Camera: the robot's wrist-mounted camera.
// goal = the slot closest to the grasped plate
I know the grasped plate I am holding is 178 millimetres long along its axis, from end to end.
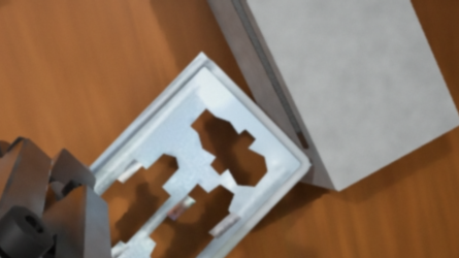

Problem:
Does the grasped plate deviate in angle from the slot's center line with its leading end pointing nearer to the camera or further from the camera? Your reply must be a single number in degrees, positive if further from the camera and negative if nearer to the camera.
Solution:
3
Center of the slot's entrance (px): [263, 58]
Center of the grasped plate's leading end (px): [261, 107]
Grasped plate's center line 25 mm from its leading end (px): [206, 164]
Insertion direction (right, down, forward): [0.88, -0.47, 0.07]
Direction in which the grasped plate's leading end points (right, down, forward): [0.69, -0.72, 0.09]
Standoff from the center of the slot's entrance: 8.5 mm
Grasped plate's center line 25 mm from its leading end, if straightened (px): [190, 144]
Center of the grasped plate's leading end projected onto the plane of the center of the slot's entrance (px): [284, 94]
